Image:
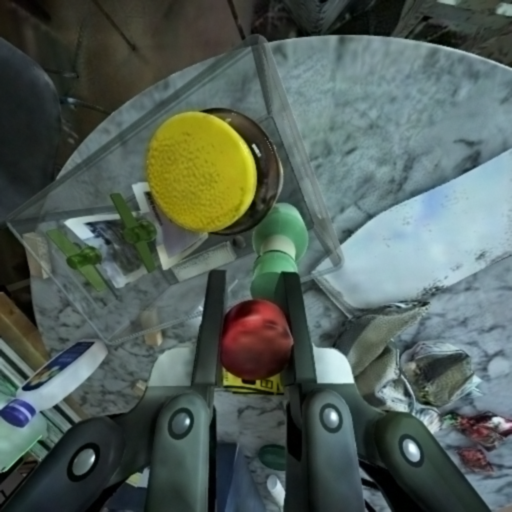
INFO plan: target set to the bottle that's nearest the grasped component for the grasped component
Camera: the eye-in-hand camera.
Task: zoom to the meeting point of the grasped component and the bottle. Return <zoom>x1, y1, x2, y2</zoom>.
<zoom>190, 220, 340, 370</zoom>
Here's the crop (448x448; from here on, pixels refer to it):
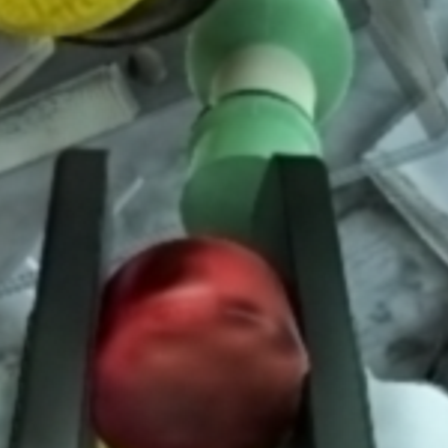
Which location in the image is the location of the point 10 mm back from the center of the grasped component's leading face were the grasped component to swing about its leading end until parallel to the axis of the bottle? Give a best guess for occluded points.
(178, 380)
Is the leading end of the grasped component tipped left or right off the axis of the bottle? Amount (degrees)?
left, 10.3°
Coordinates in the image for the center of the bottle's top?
(245, 214)
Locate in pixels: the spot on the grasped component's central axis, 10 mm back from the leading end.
(195, 380)
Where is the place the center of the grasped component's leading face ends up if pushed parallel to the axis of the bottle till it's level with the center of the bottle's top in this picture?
(215, 212)
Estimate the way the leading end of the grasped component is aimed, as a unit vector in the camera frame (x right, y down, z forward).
[-0.04, -0.35, 0.94]
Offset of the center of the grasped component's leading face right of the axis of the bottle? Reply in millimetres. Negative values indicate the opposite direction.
-4.8
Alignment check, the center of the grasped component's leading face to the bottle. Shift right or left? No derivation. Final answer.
right
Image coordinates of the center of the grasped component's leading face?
(192, 317)
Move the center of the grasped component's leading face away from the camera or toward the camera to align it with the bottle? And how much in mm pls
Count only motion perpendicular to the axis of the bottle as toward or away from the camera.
toward, 0.7 mm
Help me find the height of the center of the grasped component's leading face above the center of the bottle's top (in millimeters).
24.9 mm
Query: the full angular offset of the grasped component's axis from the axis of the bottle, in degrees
10.6°
